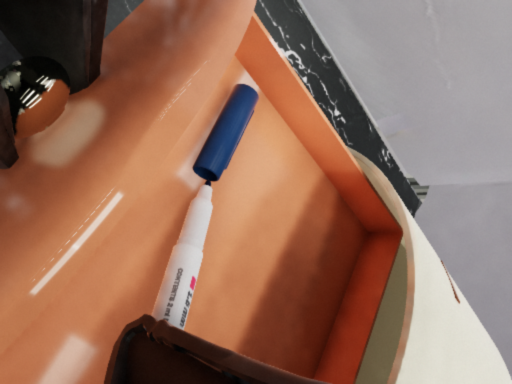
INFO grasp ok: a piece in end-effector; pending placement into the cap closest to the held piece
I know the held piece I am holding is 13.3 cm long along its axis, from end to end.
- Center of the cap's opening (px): (205, 173)
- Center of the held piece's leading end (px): (208, 180)
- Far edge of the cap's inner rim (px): (203, 178)
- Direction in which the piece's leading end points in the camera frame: [0.13, -0.72, 0.68]
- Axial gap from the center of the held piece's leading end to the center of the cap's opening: 2.6 mm
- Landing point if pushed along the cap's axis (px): (211, 174)
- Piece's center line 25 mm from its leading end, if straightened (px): (179, 240)

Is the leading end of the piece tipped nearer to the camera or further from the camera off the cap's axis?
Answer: Further

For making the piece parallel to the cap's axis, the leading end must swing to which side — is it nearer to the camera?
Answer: Yes

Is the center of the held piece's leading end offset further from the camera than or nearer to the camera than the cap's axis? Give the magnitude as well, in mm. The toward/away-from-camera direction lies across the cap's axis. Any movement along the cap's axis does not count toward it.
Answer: 2.0 mm nearer

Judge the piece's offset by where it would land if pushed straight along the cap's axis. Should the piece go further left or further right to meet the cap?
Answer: left

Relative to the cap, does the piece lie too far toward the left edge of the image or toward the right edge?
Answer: It lies too far toward the right edge.

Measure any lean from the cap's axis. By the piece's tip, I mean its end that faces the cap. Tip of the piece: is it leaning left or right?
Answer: Left.
